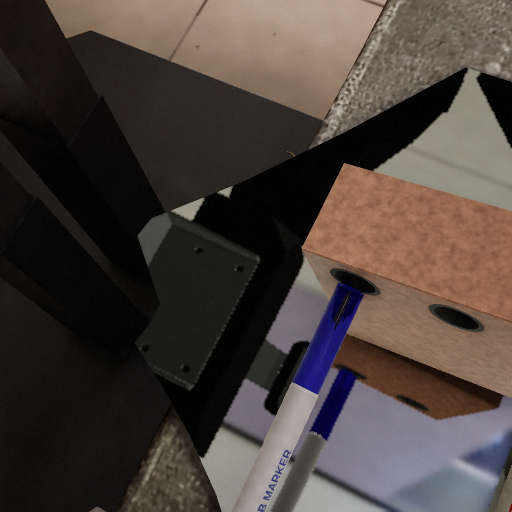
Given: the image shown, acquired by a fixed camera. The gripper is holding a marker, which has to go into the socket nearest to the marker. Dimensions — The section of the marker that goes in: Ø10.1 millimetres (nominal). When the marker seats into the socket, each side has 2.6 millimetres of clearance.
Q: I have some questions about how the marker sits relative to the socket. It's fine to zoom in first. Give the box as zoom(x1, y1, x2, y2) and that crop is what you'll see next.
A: zoom(290, 270, 430, 410)
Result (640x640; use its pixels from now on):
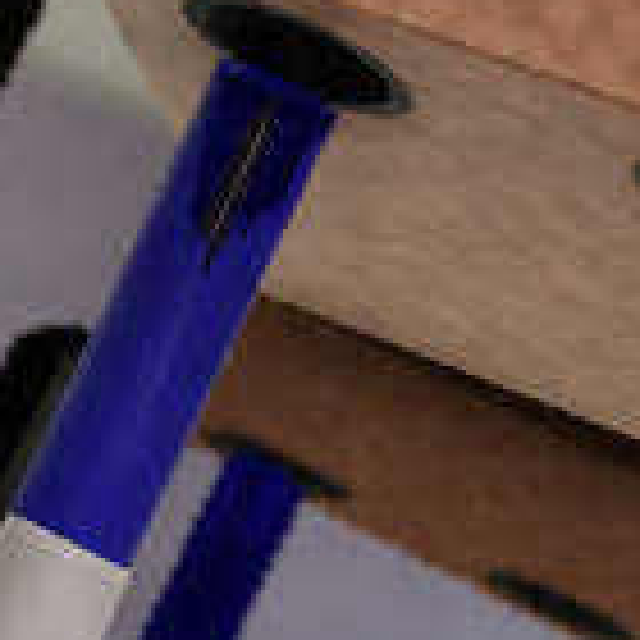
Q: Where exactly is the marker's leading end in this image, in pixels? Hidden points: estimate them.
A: (278, 86)
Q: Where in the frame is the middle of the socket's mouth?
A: (296, 55)
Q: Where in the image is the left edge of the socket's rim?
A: (204, 12)
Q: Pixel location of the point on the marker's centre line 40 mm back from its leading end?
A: (59, 562)
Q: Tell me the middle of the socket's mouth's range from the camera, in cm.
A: 26.9 cm
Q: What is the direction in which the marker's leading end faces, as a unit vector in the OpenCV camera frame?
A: [0.43, -0.89, 0.12]
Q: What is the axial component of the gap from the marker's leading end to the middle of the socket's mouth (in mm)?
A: 2.2 mm
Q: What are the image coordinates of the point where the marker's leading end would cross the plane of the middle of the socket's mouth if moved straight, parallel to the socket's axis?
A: (290, 62)
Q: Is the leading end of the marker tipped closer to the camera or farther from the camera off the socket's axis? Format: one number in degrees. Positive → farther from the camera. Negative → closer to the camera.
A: -8
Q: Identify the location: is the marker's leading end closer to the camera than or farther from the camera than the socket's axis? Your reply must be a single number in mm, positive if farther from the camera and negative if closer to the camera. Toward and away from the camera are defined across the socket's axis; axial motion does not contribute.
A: 2.3
